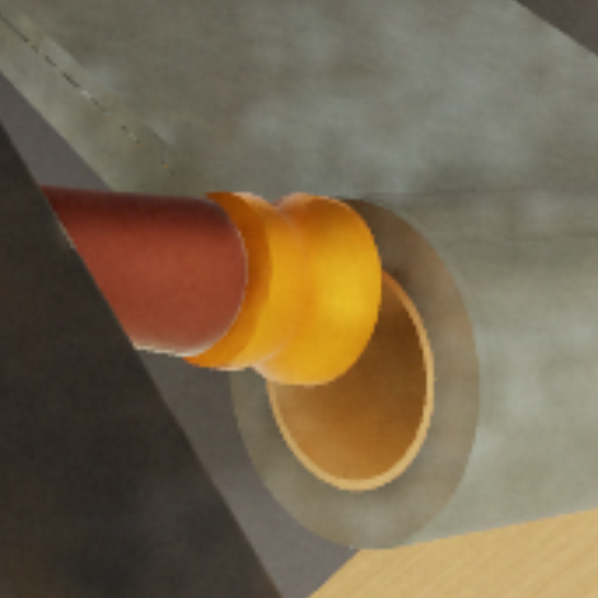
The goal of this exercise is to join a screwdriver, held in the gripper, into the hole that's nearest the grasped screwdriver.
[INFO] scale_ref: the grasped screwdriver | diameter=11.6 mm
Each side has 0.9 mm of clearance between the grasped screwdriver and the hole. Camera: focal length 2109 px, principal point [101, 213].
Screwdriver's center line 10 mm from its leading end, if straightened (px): [198, 301]
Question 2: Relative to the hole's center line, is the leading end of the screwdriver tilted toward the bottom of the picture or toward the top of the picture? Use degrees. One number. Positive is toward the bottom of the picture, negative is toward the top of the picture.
8
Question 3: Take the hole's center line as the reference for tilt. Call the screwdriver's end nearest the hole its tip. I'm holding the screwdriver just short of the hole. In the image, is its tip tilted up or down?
Down
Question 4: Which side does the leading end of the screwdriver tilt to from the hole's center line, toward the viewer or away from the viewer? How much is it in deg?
0 degrees
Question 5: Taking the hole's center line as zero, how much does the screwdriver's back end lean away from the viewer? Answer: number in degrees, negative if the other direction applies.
0
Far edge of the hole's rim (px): [272, 378]
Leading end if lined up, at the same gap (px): [320, 376]
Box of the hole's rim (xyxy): [271, 265, 426, 480]
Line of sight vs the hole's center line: 45 degrees
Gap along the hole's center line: 2 mm
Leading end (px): [320, 291]
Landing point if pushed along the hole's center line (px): [346, 289]
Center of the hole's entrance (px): [346, 372]
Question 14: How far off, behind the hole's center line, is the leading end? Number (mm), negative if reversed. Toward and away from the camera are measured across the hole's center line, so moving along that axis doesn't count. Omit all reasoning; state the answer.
-1
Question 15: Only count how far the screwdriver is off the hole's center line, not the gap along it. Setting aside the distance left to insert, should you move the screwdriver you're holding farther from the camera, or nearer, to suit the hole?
Farther
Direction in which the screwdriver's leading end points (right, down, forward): [0.79, 0.11, 0.60]
